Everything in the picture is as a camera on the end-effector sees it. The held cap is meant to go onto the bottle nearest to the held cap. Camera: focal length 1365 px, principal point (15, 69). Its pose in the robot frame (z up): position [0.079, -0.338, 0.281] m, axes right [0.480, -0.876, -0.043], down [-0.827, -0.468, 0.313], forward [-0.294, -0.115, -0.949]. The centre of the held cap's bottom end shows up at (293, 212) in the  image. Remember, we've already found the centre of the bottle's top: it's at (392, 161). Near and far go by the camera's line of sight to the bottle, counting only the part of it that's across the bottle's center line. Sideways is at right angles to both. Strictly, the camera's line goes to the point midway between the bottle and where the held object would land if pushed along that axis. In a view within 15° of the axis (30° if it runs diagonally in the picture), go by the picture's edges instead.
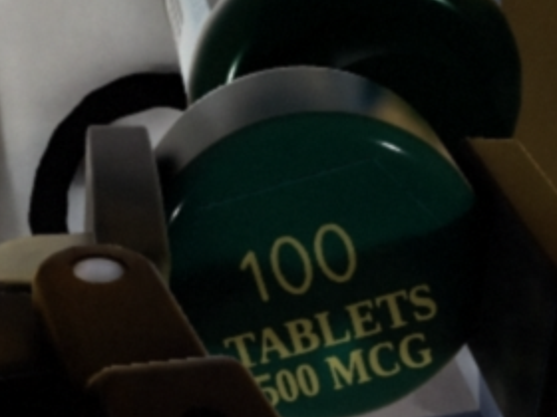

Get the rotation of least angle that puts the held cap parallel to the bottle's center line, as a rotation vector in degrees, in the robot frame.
[0, 2, 0]
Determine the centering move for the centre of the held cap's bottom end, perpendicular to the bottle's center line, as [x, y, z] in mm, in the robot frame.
[7.9, -13.5, 0.0]
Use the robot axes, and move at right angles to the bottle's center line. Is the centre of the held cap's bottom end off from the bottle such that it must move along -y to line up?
Yes
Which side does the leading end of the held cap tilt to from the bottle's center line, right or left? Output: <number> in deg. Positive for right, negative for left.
1
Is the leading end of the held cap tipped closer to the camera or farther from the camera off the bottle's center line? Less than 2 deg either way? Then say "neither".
neither
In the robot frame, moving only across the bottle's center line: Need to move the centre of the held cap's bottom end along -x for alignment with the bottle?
No
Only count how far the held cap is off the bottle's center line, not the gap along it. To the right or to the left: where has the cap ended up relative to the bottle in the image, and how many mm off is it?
To the left, 14.2 mm
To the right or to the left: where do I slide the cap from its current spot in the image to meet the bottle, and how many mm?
To the right, 14.2 mm
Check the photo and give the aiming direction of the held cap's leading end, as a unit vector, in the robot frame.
[0.03, 0.00, -1.00]
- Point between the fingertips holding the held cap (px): (291, 201)
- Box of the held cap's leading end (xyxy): [135, 64, 454, 349]
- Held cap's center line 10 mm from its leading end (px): (305, 249)
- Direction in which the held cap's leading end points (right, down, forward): [0.05, -0.34, 0.94]
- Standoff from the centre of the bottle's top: 16.4 mm
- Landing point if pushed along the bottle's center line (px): (275, 163)
